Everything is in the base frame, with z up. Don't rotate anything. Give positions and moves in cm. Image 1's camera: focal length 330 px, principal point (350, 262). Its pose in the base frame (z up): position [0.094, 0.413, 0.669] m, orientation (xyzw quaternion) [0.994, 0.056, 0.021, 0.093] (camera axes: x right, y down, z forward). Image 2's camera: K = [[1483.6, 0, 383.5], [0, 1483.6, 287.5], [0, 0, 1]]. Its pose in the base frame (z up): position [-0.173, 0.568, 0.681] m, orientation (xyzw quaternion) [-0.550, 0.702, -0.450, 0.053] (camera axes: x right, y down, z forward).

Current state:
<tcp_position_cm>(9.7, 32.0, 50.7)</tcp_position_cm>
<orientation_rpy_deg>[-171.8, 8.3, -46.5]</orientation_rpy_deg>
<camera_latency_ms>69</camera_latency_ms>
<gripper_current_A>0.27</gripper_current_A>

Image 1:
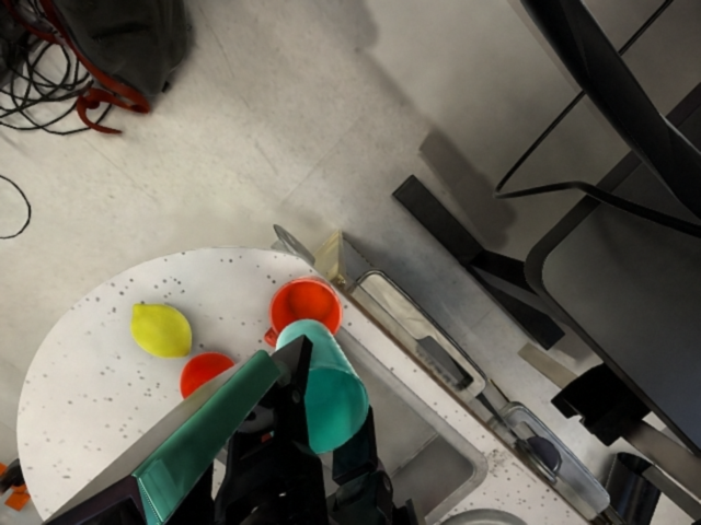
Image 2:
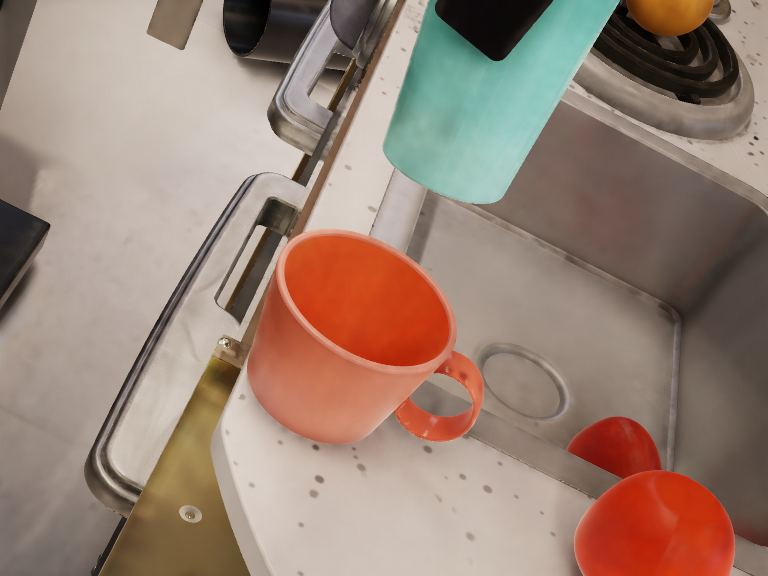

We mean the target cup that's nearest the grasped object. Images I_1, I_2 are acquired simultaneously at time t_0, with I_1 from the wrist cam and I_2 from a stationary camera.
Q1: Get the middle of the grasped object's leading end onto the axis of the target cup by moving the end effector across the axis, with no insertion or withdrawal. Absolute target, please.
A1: (9.2, 32.3, 50.7)
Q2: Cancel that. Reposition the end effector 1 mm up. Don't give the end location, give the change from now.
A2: (0.0, 0.0, 0.1)
